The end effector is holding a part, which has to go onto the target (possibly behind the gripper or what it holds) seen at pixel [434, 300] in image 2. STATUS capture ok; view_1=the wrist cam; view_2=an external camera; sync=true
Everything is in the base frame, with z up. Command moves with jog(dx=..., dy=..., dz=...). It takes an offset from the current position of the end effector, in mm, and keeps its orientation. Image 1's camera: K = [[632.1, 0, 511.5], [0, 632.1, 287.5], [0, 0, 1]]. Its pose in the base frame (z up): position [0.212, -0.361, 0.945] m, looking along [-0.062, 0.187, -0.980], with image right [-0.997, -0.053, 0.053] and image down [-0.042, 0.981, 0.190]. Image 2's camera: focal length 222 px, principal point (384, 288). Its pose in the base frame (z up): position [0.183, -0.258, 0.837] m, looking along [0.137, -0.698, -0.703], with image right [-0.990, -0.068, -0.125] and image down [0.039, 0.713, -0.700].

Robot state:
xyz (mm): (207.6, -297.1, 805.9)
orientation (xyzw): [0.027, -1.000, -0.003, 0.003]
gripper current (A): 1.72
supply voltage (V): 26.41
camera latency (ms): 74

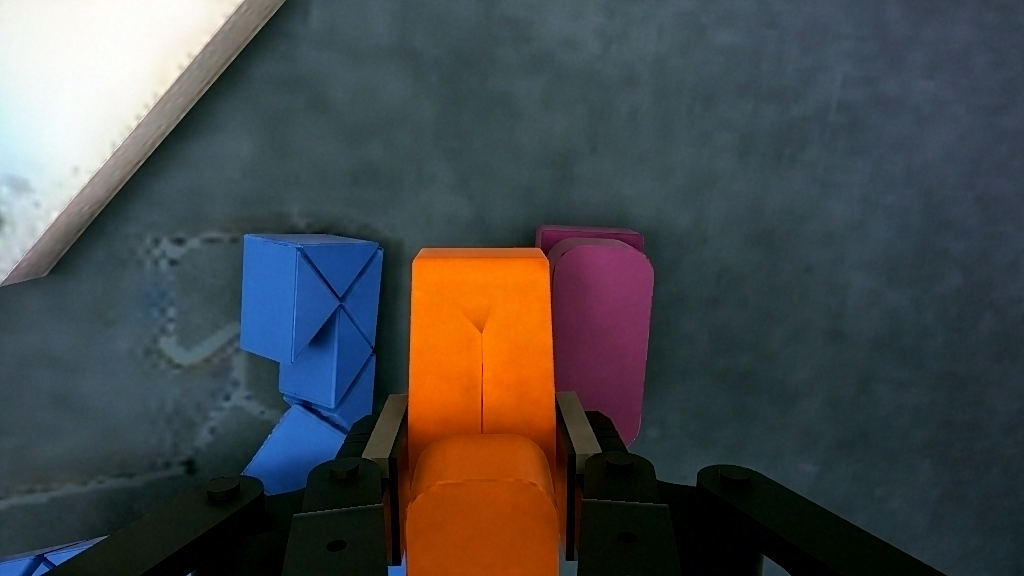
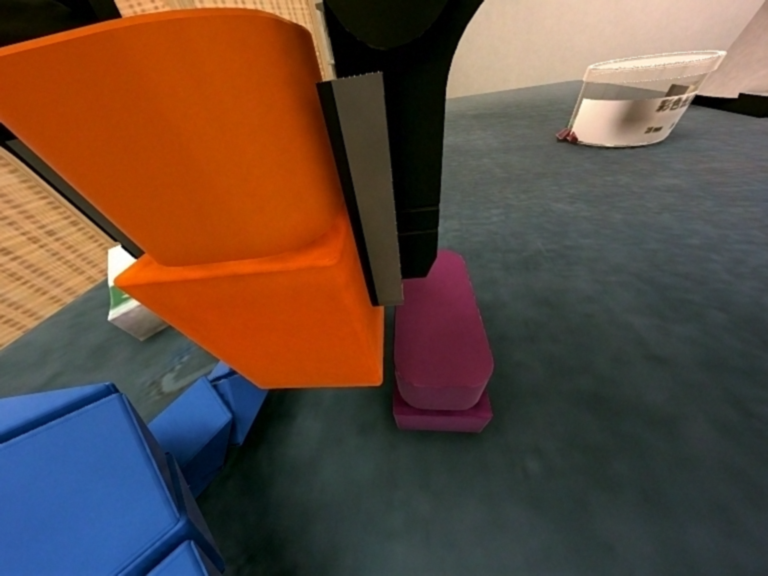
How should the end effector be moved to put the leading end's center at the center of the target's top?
jog(dx=-32.3, dy=-2.5, dz=-8.9)

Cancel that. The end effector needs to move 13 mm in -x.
jog(dx=-13.0, dy=0.0, dz=0.0)
